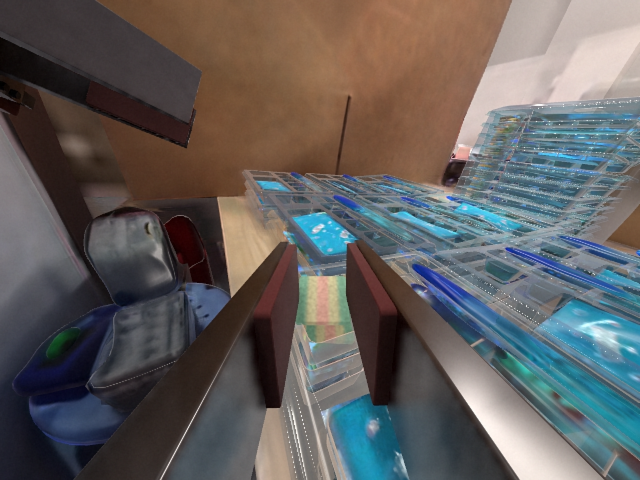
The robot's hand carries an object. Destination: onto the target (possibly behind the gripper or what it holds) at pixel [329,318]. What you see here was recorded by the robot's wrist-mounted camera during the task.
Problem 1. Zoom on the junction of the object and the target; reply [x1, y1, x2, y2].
[230, 250, 370, 390]
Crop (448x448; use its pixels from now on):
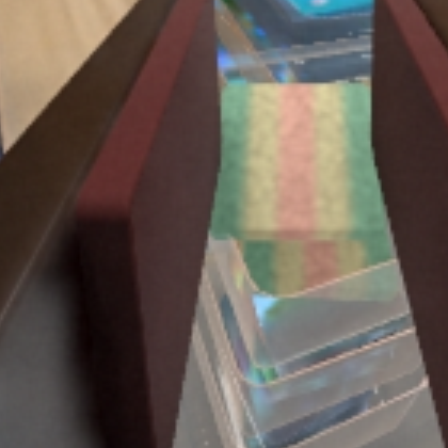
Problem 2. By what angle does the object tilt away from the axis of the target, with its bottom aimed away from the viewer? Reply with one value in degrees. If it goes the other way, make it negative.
14
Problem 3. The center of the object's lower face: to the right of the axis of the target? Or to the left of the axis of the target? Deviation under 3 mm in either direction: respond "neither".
Left
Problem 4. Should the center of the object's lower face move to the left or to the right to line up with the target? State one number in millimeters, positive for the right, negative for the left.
4.1
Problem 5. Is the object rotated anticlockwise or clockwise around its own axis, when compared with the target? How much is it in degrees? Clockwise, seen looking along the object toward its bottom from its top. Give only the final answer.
Clockwise, 1 degree
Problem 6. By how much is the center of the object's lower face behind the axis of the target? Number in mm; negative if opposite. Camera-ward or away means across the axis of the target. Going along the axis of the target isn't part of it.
-3.8
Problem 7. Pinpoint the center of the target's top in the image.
(317, 218)
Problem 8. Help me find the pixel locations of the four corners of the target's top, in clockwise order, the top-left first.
(247, 159), (376, 166), (401, 291), (242, 284)
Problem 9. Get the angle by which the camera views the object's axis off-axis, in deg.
32 degrees
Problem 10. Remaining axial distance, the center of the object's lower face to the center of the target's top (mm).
14.1 mm
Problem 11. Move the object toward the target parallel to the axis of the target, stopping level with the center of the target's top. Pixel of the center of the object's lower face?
(285, 234)
